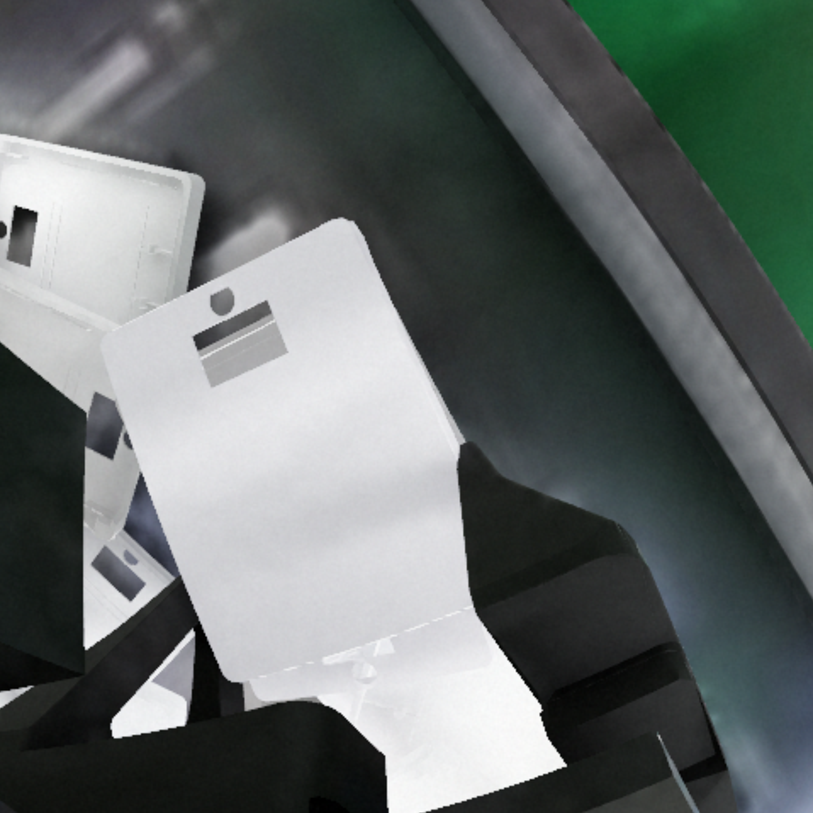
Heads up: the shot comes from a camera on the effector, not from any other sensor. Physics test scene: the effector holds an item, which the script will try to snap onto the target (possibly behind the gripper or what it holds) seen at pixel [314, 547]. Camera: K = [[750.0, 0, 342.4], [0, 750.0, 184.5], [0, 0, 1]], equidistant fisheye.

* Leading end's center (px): (299, 458)
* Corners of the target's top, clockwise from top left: (143, 416), (384, 341), (499, 666), (257, 704)
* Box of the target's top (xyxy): [143, 341, 499, 704]
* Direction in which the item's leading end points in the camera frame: [0.26, 0.28, 0.92]
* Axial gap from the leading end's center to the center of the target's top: 13 mm
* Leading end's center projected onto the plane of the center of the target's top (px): (317, 443)

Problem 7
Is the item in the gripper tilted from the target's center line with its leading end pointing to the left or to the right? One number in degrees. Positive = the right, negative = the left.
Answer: 0

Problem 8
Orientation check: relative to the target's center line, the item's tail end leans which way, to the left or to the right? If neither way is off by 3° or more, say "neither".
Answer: neither

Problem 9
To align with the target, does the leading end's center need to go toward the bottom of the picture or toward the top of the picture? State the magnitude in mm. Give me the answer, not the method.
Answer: Down, 27 mm

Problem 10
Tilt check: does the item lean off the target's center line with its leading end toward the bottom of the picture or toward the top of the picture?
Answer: Down

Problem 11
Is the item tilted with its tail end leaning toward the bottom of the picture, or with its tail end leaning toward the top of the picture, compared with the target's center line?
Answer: Up

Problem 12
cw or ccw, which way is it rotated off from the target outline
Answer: ccw

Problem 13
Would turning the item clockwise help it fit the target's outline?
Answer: Yes.
